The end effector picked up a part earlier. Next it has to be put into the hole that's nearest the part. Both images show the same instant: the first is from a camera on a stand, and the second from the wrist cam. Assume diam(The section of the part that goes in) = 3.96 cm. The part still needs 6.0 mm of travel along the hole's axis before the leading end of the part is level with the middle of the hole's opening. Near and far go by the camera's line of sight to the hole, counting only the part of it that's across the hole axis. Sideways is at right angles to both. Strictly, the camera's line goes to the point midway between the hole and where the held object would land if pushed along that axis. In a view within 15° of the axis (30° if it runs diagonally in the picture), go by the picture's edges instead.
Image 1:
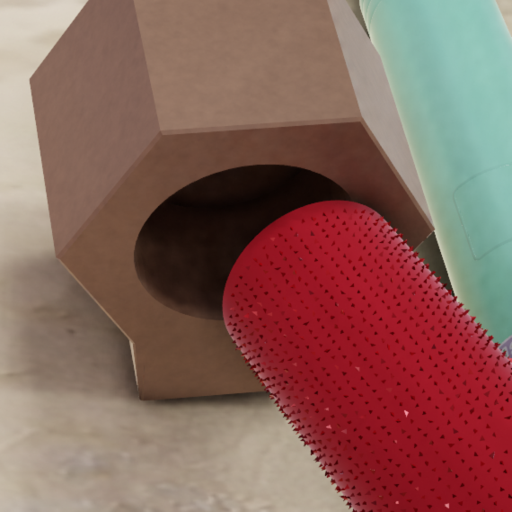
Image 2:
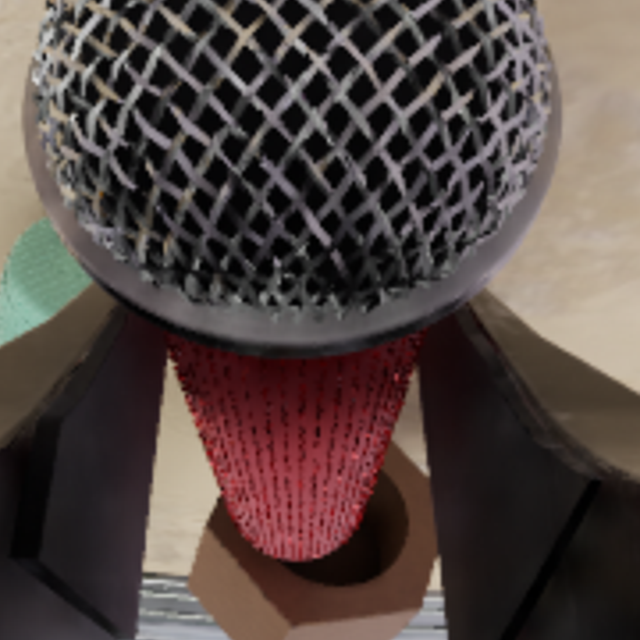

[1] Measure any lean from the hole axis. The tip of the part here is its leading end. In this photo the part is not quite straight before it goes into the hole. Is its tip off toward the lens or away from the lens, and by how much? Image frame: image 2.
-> Away from the lens, 18°

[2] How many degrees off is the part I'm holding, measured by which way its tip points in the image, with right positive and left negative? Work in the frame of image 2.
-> 4°

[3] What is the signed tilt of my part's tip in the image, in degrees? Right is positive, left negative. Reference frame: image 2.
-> 4°

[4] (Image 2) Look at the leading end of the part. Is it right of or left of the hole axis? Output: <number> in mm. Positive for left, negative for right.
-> 12.0

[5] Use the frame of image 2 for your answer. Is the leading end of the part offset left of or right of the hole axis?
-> Left
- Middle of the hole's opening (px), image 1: [247, 245]
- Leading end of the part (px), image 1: [308, 279]
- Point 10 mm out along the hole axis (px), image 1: [256, 283]
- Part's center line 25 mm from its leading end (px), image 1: [366, 353]
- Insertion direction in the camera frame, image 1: [-0.11, -0.74, 0.67]
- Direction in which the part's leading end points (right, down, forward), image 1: [-0.34, -0.54, 0.77]
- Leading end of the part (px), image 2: [296, 496]
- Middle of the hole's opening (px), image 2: [333, 515]
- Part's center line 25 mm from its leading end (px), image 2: [296, 479]
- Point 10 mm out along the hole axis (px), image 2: [341, 501]
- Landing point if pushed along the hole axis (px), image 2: [292, 504]
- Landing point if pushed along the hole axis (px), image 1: [302, 257]
